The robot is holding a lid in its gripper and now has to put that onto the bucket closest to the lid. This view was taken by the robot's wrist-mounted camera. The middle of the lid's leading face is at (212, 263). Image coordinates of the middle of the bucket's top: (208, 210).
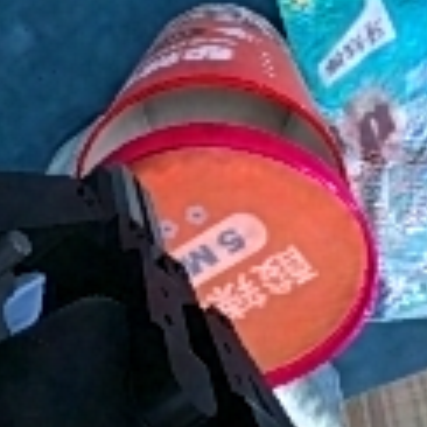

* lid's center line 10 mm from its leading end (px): (215, 281)
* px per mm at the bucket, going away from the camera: 2.0
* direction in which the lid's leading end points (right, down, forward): [-0.05, -0.62, 0.78]
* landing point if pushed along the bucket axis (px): (214, 226)
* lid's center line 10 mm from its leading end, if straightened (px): (212, 281)
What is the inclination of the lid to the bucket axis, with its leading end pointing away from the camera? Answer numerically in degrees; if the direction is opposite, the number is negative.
0.4
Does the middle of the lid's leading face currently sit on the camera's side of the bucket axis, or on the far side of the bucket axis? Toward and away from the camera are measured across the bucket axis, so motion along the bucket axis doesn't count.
far side
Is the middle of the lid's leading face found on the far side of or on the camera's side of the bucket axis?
far side
